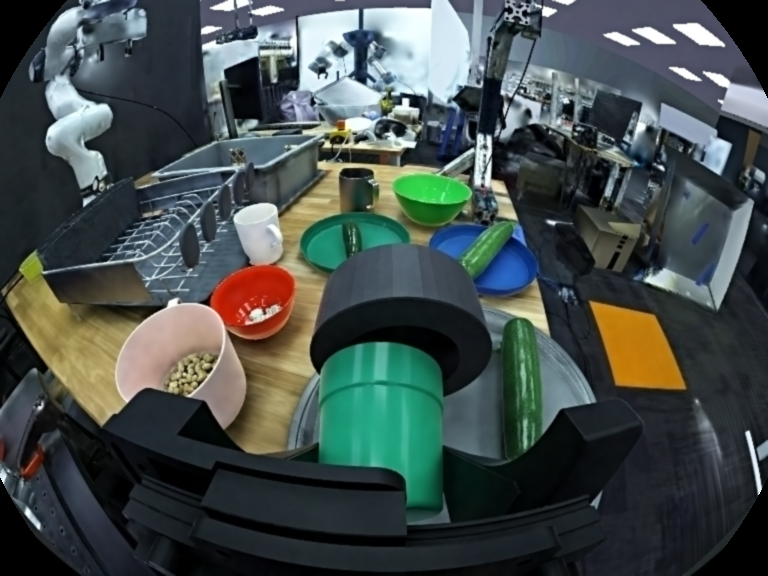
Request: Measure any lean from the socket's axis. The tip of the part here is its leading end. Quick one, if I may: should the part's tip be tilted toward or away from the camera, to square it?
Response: Toward
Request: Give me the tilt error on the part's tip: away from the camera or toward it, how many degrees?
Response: Away from the camera, 4°
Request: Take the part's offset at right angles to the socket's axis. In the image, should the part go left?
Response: No
